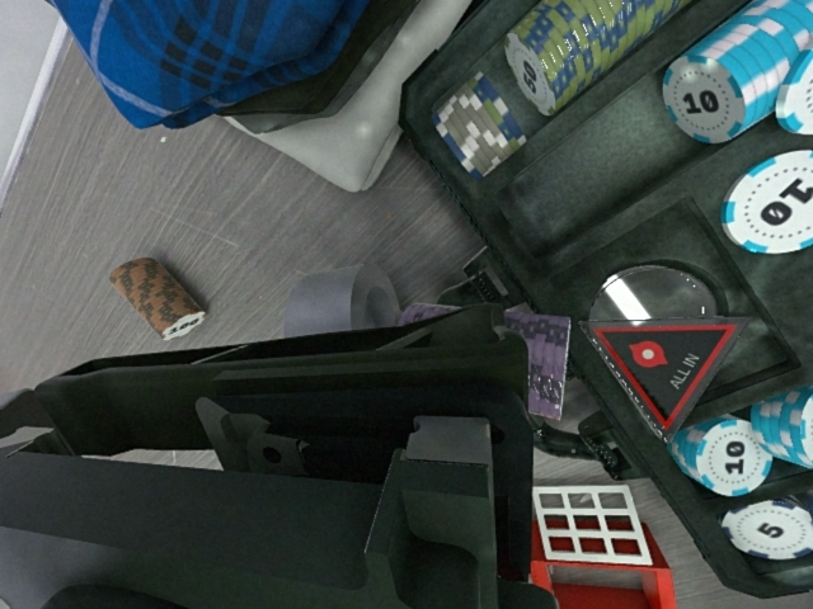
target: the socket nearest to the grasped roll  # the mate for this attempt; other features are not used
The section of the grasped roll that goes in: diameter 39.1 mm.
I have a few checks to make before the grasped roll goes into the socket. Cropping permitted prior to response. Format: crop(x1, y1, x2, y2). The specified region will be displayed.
crop(240, 130, 620, 510)
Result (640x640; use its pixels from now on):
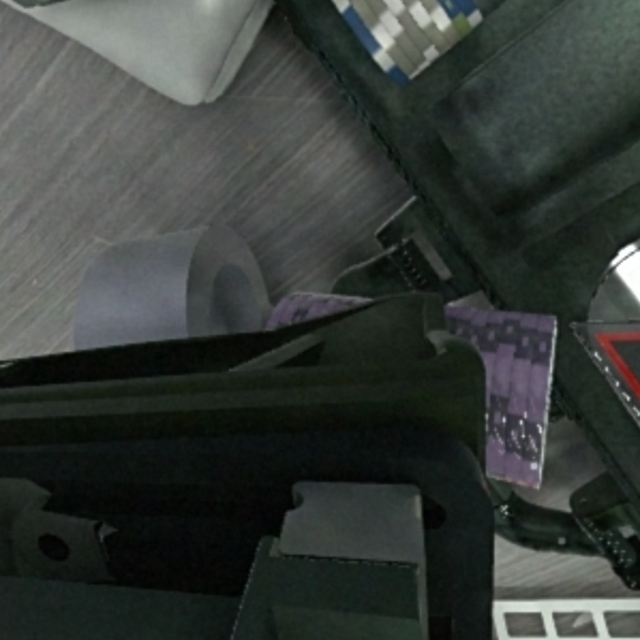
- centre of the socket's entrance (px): (239, 327)
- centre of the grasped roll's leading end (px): (292, 357)
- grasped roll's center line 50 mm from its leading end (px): (471, 387)
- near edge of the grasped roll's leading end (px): (256, 360)
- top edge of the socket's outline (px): (232, 263)
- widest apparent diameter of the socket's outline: 132 px
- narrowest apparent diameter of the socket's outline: 51 px
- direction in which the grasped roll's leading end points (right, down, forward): [-0.86, -0.08, 0.50]
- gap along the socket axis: 20 mm
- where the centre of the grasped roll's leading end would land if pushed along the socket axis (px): (229, 364)
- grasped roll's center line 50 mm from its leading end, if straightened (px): (472, 339)
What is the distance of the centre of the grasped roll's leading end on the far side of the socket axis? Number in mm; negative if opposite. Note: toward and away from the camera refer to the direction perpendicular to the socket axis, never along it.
-11
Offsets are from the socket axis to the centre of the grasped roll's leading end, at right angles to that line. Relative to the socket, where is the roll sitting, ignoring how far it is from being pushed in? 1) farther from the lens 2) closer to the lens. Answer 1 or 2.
2
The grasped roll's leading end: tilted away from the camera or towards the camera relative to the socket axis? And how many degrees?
away, 12°
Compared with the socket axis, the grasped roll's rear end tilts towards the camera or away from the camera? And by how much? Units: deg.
towards, 12°
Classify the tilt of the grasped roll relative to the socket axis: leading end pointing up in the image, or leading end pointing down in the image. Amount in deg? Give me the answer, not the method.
up, 13°
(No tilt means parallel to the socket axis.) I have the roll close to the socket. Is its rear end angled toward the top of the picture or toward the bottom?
Bottom
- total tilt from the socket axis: 17°
